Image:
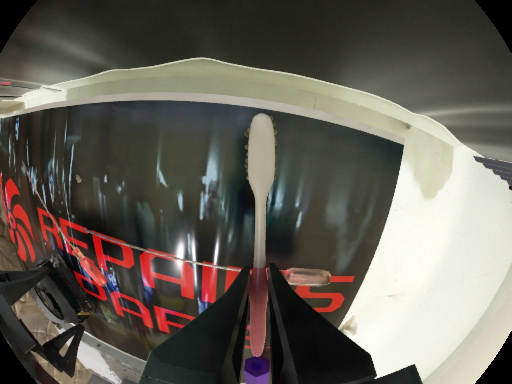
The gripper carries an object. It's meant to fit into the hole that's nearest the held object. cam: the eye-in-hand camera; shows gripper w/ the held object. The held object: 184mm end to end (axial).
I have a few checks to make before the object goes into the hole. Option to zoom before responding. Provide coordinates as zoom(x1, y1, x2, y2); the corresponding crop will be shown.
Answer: zoom(200, 284, 300, 384)
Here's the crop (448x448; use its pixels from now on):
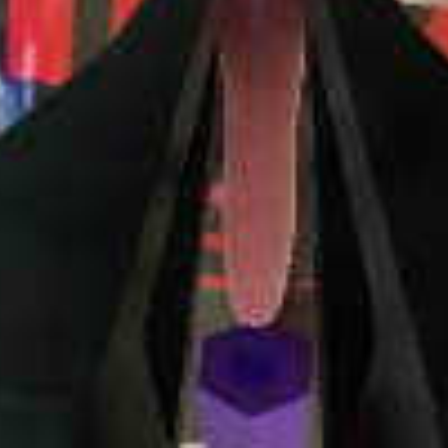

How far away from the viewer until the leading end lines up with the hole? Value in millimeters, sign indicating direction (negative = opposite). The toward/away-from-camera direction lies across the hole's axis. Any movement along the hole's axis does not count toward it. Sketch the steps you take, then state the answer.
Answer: Leading end at [255, 321], hole at [256, 366]
Gap along the axis ≈ 28.8 mm
Pushed straight in, it lands at [255, 379]
Its miss has a component of 12.9 px toward the viewer
Scale that way ≈ 3.61 px/mm
Offset = 12.9 / 3.61 = 3.6 mm
Final answer: 3.6

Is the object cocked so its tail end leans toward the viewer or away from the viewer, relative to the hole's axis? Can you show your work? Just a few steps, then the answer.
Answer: If it were straight, the object would be seen about 30° from end-on
It's seen about 25° from end-on
Its tail end leans 30 - 25 = 5° toward the viewer, so its leading end points away from the viewer
Final answer: Toward

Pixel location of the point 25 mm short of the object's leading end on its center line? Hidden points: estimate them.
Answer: [256, 266]

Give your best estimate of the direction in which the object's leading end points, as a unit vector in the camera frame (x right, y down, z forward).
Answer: [-0.01, 0.95, 0.31]
